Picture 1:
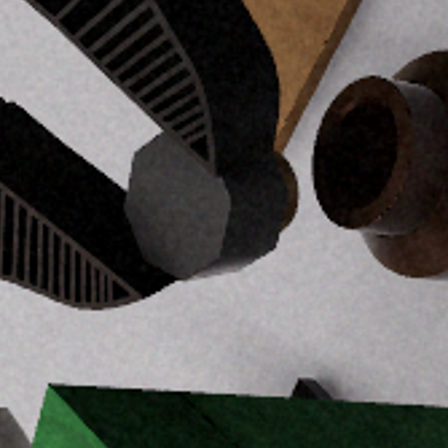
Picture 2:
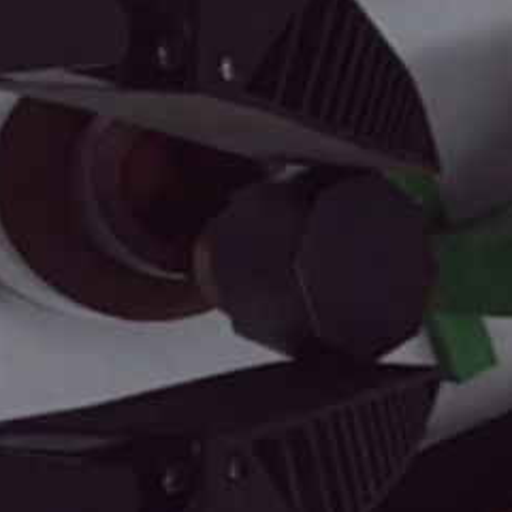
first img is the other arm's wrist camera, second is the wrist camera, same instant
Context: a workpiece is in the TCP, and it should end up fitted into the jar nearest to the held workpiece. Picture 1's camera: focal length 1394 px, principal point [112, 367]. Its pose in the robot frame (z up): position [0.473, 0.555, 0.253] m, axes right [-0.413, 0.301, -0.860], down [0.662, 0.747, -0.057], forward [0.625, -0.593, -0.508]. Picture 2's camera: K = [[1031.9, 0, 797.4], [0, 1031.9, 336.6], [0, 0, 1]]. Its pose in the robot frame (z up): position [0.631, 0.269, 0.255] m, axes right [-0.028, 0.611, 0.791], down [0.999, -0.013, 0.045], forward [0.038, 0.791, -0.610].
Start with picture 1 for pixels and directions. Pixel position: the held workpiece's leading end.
[266, 192]
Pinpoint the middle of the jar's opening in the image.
[359, 152]
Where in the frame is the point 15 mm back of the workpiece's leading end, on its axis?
[220, 198]
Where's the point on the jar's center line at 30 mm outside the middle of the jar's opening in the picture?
[250, 133]
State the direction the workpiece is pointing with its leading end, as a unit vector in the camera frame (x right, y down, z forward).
[0.73, -0.17, 0.66]
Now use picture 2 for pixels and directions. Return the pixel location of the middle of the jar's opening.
[198, 185]
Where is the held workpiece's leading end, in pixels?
[242, 263]
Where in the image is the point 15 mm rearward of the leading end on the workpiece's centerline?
[308, 265]
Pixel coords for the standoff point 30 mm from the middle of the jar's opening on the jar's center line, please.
[277, 177]
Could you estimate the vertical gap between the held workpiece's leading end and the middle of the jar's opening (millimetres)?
17.1
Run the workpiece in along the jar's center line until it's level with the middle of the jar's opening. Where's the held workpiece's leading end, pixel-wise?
[199, 263]
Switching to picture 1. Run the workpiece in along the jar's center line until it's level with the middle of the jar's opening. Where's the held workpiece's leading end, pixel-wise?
[326, 201]
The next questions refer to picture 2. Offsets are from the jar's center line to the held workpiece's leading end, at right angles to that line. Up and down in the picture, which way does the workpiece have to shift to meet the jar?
Up
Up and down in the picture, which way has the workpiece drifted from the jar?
Down
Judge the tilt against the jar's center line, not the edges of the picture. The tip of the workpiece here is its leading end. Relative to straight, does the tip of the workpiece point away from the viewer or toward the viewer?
toward
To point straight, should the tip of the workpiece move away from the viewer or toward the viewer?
away
